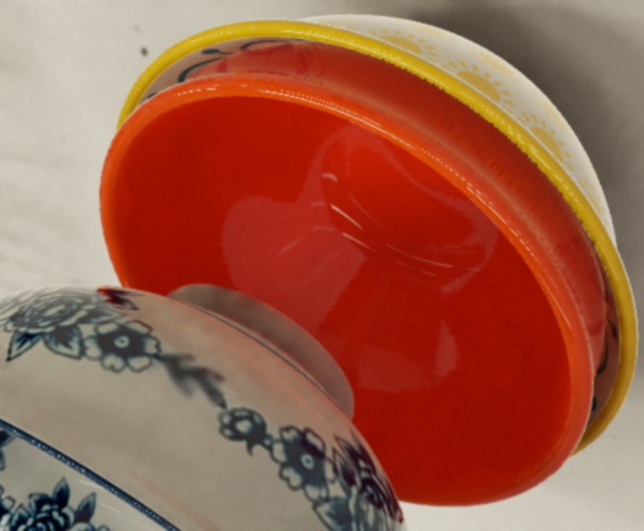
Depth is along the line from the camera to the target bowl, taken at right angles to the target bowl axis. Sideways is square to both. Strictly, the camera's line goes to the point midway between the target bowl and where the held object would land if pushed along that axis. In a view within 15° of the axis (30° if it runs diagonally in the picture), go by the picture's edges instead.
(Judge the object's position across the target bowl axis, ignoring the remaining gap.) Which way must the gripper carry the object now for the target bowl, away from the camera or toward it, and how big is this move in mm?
Toward the camera, 17.4 mm.
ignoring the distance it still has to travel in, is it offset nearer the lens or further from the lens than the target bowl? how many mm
further from the lens, 17.4 mm
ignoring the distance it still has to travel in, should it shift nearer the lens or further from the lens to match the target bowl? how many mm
nearer the lens, 17.4 mm
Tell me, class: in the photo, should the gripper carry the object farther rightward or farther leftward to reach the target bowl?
It should carry it farther rightward.
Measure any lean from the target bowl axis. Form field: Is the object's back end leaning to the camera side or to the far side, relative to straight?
The back end leans 8° to the far side.
